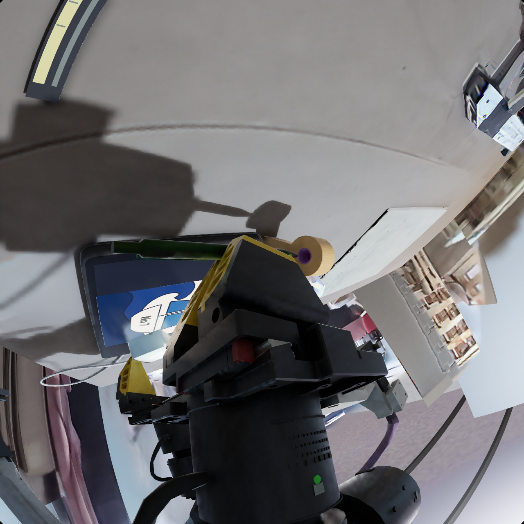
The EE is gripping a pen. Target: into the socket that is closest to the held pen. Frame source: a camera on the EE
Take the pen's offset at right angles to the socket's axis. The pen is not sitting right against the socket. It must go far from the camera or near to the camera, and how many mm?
Near to the camera, by 3.7 mm.
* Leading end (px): (296, 255)
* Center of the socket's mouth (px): (304, 256)
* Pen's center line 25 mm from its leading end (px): (278, 254)
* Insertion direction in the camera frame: [0.66, 0.01, 0.75]
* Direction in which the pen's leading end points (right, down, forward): [0.67, 0.01, 0.74]
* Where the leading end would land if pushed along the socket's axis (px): (300, 256)
